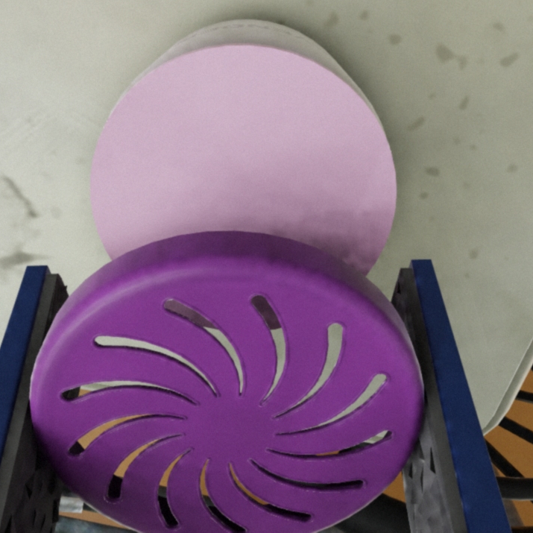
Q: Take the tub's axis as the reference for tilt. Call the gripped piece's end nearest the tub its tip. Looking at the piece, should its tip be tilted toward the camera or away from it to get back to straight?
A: away
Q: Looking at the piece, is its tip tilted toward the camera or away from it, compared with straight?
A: toward
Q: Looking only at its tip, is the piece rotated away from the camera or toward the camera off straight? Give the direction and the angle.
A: Toward the camera, 4°
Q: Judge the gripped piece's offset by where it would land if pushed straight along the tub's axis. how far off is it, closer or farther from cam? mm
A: farther, 24.8 mm
